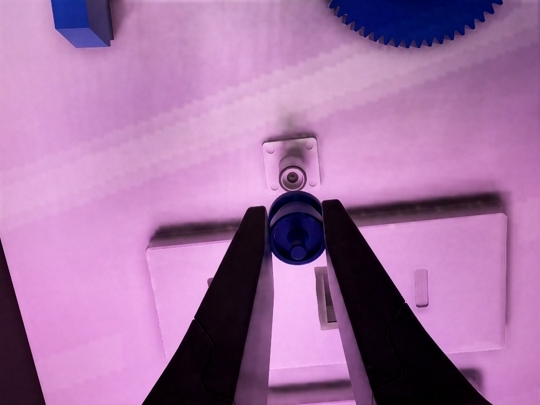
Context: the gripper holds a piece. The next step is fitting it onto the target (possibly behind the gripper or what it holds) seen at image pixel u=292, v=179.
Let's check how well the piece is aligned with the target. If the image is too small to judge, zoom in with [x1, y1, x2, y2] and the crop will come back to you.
[200, 140, 360, 300]
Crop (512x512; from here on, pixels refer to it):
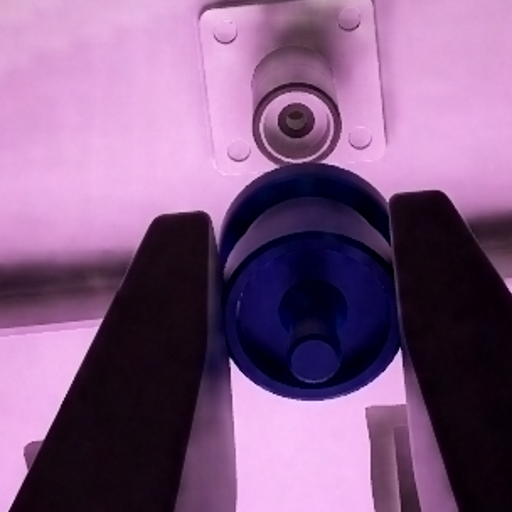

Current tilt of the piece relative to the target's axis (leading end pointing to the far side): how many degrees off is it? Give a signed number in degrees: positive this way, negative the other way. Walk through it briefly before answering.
If it were straight, the piece would be seen about 20° from end-on
It's seen about 21° from end-on
Its rear end leans 21 - 20 = 1° to the far side, so its leading end points to the near side
Answer: -1

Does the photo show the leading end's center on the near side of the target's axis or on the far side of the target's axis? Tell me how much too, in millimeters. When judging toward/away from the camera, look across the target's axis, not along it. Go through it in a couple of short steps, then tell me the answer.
Leading end at [309, 244], target at [296, 127]
Gap along the axis ≈ 26.6 mm
Pushed straight on, it lands at [300, 148]
Its miss has a component of 21.4 px to the far side
Scale that way ≈ 10.28 px/mm
Offset = 21.4 / 10.28 = 2.1 mm
Answer: 2.1 mm to the far side

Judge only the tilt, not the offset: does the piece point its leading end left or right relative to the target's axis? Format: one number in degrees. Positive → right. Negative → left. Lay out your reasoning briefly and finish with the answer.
Leading end at [309, 244]
20 mm back along its center line: [314, 347]
If it were straight, that would be at [318, 341]
The difference has a component of 4.0 px left
At about 14.26 px/mm, that's 4.0 / 14.26 = 0.3 mm
Its rear end leans asin(0.3 / 20) = 1° that way, so its leading end points right
Answer: 1
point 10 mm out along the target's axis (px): [299, 159]
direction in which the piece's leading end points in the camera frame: [0.02, -0.34, 0.94]
